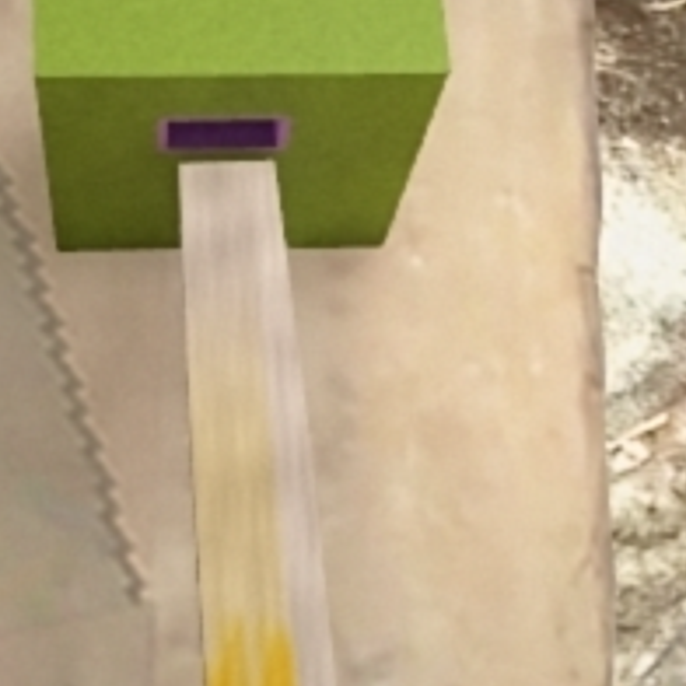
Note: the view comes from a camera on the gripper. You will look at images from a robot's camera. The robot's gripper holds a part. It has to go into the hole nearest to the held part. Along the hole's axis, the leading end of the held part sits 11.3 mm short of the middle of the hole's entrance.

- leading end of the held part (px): [226, 170]
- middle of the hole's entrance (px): [223, 134]
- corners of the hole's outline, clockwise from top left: [167, 120], [282, 119], [277, 147], [166, 149]
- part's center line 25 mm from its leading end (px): [233, 257]
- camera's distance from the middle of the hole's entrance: 25.6 cm
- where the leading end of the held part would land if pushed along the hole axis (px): [223, 126]
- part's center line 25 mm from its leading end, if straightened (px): [232, 271]
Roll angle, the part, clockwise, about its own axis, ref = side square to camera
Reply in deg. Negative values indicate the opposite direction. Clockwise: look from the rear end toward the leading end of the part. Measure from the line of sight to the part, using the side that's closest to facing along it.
7
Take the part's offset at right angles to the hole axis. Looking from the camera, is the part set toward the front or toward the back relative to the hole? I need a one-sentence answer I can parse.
It is set toward the front.
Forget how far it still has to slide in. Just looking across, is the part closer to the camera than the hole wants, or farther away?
closer
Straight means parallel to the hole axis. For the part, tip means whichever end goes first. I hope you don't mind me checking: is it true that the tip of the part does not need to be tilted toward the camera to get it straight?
No
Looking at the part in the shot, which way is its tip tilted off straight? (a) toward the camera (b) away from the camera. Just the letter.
b
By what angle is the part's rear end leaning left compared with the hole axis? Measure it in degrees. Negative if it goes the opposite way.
-1
